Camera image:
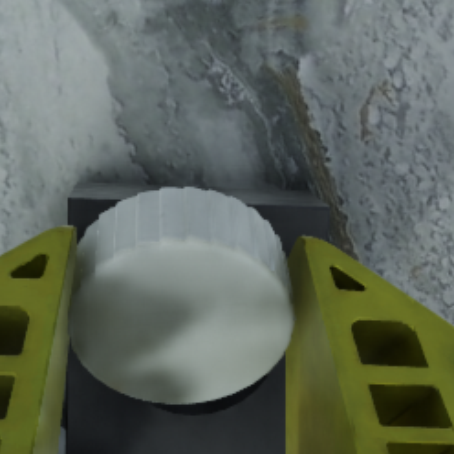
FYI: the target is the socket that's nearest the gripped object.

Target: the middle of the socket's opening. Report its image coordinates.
x=196, y=334
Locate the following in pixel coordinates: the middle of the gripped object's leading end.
x=180, y=275
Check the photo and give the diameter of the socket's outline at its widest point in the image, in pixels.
173 px
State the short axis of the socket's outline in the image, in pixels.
163 px
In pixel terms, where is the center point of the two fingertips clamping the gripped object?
x=185, y=244
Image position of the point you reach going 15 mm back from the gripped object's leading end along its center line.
x=182, y=329
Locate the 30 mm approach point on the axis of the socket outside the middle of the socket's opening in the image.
x=206, y=383
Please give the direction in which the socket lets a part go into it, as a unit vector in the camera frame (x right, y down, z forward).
[-0.10, -0.21, 0.97]
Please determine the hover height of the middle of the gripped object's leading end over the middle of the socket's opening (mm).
32.8 mm
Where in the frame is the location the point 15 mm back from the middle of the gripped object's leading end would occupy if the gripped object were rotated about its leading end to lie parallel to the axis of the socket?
x=184, y=297
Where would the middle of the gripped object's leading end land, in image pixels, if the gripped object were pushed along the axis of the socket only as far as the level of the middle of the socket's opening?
x=173, y=239
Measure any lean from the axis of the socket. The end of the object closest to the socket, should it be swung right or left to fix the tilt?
It should be swung left.
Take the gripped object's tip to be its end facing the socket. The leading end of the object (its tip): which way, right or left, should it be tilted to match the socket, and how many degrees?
Left, 6°
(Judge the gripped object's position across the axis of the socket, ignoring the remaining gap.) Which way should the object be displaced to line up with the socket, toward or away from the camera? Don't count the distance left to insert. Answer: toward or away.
away
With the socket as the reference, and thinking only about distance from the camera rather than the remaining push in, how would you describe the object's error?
Closer to the camera than the target
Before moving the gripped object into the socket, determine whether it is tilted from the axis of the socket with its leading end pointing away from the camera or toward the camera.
Toward
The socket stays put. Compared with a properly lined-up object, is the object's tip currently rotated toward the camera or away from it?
The tip is rotated 24° toward the camera.
